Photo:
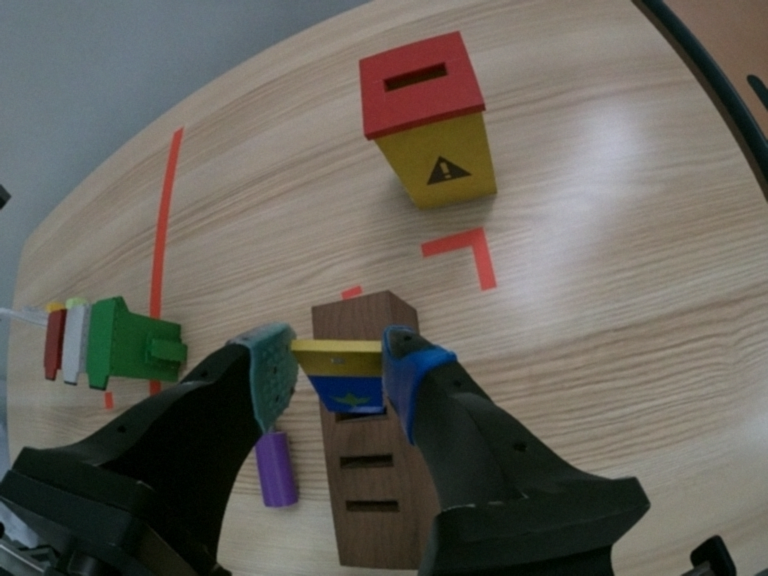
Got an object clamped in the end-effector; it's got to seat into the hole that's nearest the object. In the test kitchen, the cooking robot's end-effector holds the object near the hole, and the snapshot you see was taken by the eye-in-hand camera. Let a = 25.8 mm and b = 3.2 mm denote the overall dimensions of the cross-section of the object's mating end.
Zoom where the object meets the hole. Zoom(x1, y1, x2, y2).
zoom(190, 266, 500, 576)
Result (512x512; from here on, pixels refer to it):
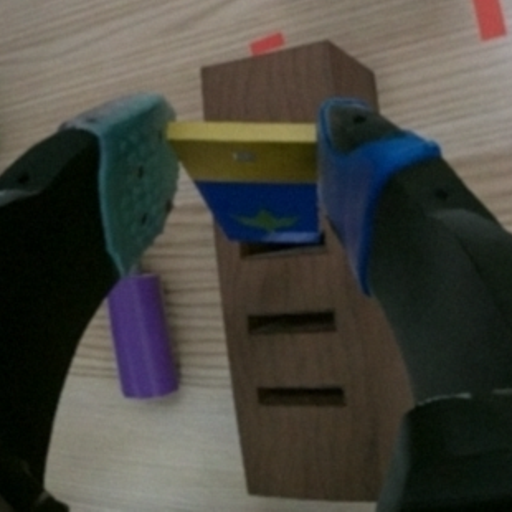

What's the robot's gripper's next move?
Tilt the object's rear end 14 deg toward the bottom of the picture and 22 deg to the far side, pivoting on its leading end. Twist it 4 deg counterclockwise, as seen from its rear end. Move the object 3.0 mm toward the bottom of the picture and 4.3 mm to the far side. Then slide it straight in.

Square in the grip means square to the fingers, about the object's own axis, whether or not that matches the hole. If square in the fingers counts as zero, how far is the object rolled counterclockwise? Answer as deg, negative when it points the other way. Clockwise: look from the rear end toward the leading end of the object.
-1

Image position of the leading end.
(274, 236)

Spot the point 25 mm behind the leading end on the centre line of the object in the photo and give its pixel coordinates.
(266, 213)

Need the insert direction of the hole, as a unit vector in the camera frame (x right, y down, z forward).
[0.35, 0.24, 0.91]

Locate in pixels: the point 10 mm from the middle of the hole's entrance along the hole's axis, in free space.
(266, 248)

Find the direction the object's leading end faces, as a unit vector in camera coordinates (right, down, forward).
[0.01, 0.53, 0.85]

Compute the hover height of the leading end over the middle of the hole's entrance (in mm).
12.9

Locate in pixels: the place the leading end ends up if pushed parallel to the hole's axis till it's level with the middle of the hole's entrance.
(291, 234)

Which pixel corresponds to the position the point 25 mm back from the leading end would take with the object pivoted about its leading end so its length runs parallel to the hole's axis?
(231, 241)

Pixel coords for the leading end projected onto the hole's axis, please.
(262, 249)
